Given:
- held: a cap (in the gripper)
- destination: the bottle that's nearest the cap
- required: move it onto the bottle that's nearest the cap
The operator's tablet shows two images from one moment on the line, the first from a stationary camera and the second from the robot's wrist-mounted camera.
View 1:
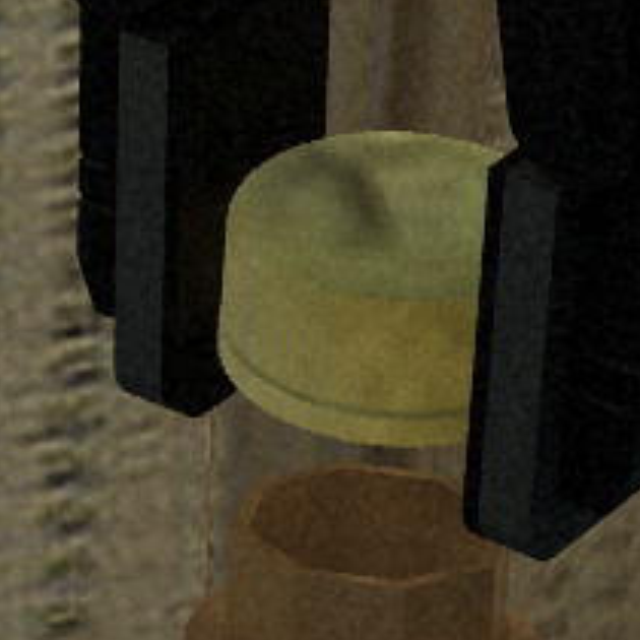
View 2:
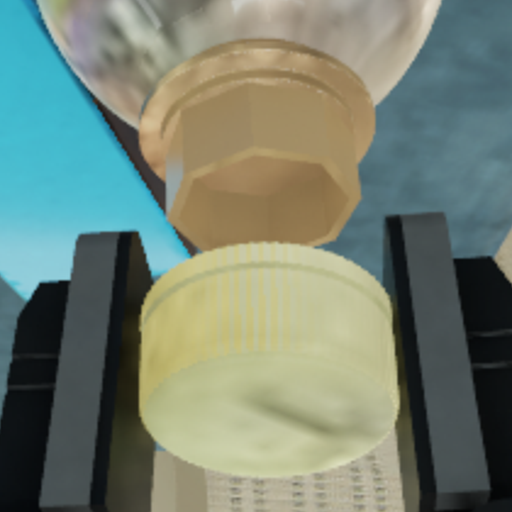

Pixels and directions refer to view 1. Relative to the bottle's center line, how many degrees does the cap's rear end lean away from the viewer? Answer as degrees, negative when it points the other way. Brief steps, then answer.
Leading end at [394, 353]
10 mm back along its center line: [401, 253]
If it were straight, that would be at [402, 247]
The difference has a component of 5.6 px toward the viewer
At about 4.72 px/mm, that's 5.6 / 4.72 = 1.2 mm
Its rear end leans asin(1.2 / 10) = 7° that way, so its leading end points away from the viewer
=> -7
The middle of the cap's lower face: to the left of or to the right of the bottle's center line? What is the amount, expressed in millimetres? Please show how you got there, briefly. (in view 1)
Leading end at [394, 353], bottle at [372, 523]
Gap along the axis ≈ 16.3 mm
Pushed straight on, it lands at [381, 523]
Its miss has a component of 8.8 px to the right
Scale that way ≈ 11.52 px/mm
Offset = 8.8 / 11.52 = 0.8 mm
=> 0.8 mm right
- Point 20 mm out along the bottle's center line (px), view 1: [388, 314]
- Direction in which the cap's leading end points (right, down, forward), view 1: [-0.02, 0.86, 0.52]
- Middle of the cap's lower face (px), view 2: [266, 321]
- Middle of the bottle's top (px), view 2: [263, 209]
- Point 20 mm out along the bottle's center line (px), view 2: [273, 346]
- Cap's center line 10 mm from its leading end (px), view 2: [267, 392]
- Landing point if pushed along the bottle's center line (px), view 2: [259, 211]
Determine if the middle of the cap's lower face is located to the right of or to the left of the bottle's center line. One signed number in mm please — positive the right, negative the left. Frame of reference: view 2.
-0.6
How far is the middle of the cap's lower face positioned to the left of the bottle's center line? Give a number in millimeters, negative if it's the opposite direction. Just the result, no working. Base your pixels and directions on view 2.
0.6
